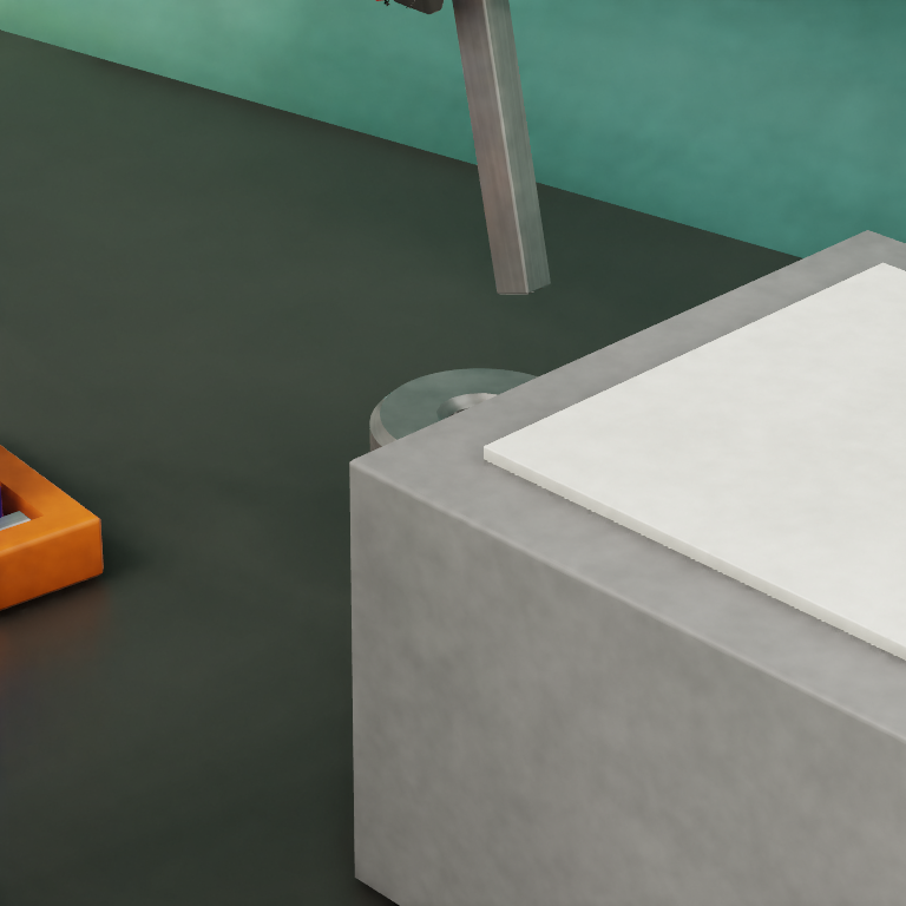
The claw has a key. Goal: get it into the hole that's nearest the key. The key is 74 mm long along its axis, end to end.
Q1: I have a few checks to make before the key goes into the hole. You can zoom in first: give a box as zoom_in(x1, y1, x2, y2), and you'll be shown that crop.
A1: zoom_in(360, 160, 760, 560)
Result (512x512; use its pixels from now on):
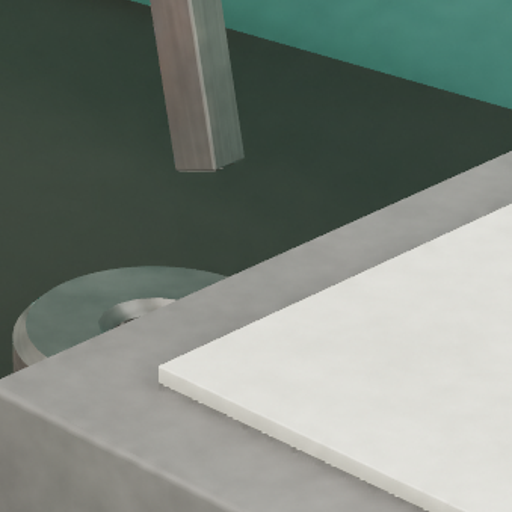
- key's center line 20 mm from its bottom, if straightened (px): [212, 42]

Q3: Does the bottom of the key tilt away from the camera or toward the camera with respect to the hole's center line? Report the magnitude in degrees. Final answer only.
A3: toward, 13.1°

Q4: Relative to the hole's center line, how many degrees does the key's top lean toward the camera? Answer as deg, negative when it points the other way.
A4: -13.1
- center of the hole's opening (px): [155, 323]
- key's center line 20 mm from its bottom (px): [190, 35]
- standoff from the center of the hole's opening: 2.61 cm
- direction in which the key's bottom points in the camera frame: [0.15, 0.96, 0.25]

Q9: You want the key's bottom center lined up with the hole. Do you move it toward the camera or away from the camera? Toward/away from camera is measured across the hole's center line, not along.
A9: toward

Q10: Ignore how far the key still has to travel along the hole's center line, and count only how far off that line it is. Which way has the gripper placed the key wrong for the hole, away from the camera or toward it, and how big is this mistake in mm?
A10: Away from the camera, 1.5 mm.
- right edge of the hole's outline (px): [209, 324]
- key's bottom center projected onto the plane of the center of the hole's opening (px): [207, 320]

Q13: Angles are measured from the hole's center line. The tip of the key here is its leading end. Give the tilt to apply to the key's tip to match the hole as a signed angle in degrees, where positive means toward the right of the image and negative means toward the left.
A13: -9.4°

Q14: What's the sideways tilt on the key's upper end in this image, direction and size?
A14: Left, 9.4°
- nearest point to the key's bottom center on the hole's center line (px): [157, 169]
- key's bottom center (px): [210, 165]

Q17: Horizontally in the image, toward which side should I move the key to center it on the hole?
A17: The left.

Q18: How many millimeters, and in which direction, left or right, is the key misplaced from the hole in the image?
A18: 7.9 mm, right
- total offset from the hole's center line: 0.81 cm
